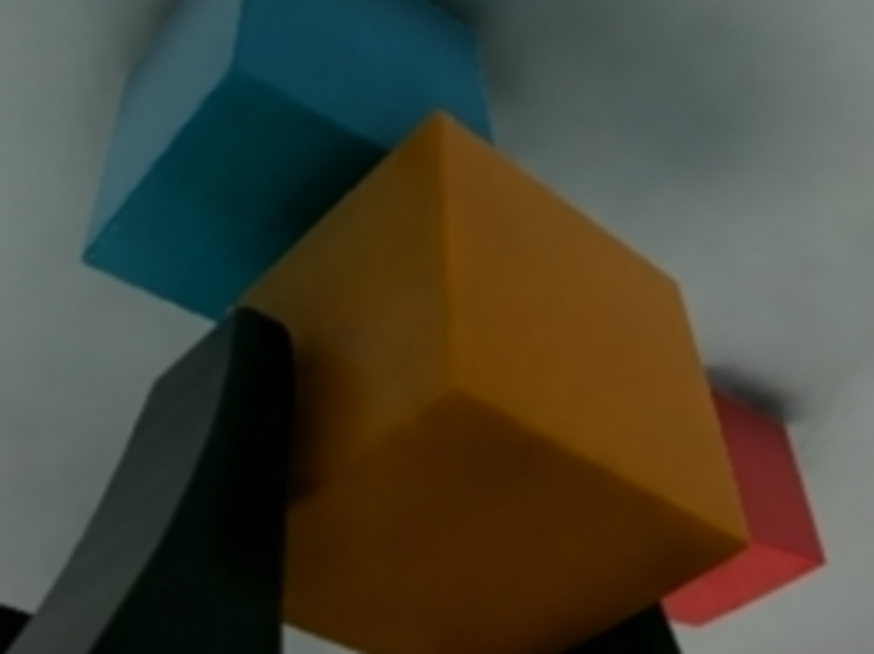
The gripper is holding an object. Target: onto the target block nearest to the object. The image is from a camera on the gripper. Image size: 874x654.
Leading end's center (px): (452, 297)
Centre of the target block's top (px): (285, 243)
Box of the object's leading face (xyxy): [224, 102, 680, 443]
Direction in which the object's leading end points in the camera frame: [-0.04, -0.56, 0.83]
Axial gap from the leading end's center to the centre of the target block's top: 8 mm
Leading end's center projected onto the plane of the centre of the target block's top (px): (447, 247)
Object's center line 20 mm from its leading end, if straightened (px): (465, 435)

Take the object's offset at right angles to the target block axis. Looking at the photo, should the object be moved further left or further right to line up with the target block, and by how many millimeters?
Further left, 21 mm

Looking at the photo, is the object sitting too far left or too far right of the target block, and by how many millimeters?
Too far right, 21 mm

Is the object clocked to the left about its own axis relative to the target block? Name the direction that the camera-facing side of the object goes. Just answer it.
No

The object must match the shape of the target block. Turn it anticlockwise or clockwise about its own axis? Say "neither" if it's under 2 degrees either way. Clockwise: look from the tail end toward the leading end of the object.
Anticlockwise

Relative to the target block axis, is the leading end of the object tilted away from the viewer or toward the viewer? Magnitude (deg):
7.2 degrees away

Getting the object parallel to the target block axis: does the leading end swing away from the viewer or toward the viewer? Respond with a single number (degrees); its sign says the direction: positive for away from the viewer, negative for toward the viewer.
-7.2
